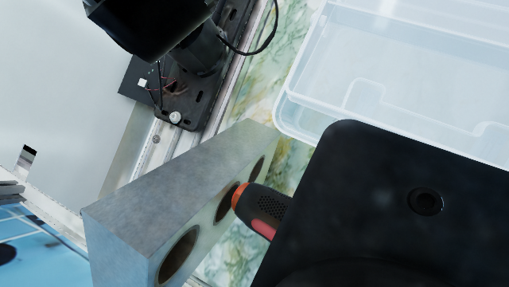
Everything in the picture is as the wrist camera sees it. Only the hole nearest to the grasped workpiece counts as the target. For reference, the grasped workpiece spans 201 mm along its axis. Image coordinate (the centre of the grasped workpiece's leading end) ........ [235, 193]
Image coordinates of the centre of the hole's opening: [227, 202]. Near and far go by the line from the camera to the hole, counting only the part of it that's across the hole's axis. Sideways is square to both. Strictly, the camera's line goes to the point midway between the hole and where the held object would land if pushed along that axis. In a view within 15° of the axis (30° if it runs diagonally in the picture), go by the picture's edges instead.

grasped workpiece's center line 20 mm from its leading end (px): [261, 208]
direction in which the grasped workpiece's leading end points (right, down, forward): [-0.86, -0.42, 0.28]
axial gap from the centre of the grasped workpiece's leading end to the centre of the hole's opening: 5.4 mm
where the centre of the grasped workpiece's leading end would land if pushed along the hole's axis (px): [228, 189]
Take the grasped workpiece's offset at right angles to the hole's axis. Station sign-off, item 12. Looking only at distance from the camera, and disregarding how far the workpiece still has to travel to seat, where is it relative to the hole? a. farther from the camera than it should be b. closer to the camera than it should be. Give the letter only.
b
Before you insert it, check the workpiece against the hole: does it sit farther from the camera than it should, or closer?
Closer
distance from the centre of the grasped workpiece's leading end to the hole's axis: 16.3 mm
